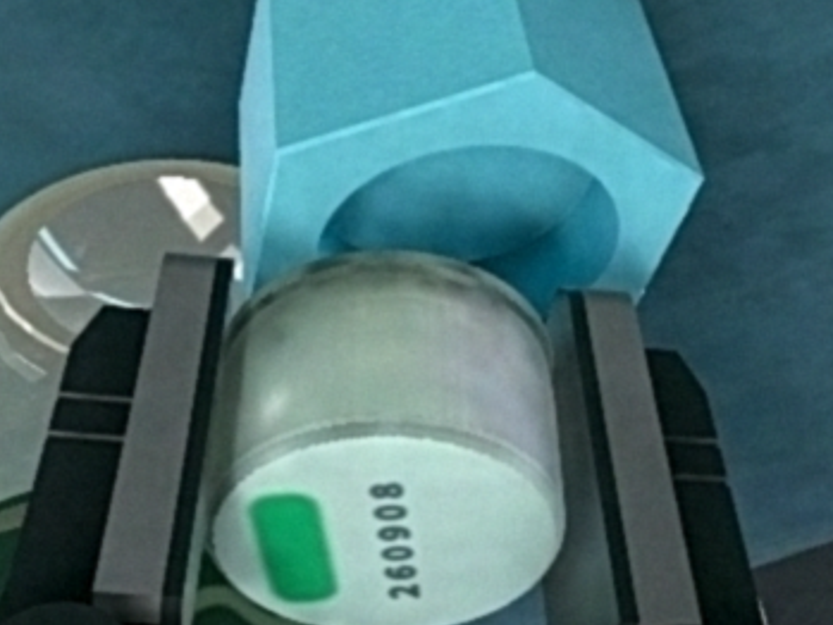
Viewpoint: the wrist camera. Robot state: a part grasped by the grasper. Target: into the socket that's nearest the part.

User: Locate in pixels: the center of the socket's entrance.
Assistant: (469, 250)

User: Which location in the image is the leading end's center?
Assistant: (386, 366)

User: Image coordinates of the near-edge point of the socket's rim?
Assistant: (458, 147)

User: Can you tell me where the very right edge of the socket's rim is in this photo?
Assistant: (619, 227)

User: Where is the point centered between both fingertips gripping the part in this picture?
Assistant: (388, 378)

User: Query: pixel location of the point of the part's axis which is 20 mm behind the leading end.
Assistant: (385, 542)

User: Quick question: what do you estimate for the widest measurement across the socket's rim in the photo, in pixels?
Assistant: 306 px

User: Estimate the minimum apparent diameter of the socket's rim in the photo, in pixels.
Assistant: 190 px

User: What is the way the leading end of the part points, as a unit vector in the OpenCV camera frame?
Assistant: [-0.02, -0.60, 0.80]

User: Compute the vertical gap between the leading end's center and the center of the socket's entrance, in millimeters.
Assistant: 18.8 mm

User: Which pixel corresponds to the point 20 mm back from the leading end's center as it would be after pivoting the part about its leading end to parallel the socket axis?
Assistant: (407, 553)

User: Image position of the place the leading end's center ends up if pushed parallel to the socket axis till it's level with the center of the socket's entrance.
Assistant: (371, 224)

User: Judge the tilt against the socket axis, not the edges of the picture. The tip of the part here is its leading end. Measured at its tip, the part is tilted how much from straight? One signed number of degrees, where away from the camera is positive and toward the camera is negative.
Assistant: +7°

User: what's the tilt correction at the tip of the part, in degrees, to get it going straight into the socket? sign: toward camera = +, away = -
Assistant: +7°

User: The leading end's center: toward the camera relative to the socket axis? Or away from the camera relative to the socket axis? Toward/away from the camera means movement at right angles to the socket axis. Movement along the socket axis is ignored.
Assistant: toward

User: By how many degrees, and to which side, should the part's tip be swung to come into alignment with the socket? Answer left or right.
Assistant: 5 degrees, left

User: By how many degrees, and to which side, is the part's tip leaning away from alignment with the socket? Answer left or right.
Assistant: 5 degrees, right

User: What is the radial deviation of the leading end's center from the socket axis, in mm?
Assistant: 12.9 mm
